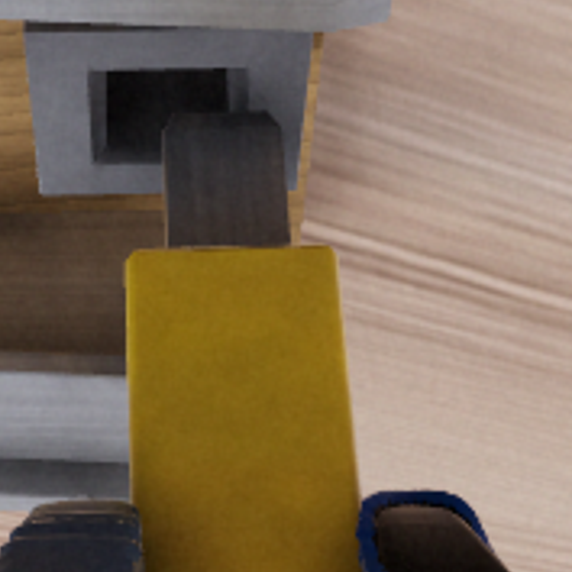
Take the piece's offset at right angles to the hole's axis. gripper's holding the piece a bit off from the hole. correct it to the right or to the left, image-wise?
to the left
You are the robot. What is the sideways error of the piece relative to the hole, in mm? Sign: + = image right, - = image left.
+5.2 mm
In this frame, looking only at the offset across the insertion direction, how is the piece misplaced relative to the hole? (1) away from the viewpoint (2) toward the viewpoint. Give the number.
1
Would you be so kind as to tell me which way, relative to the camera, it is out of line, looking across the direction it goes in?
Away from the camera
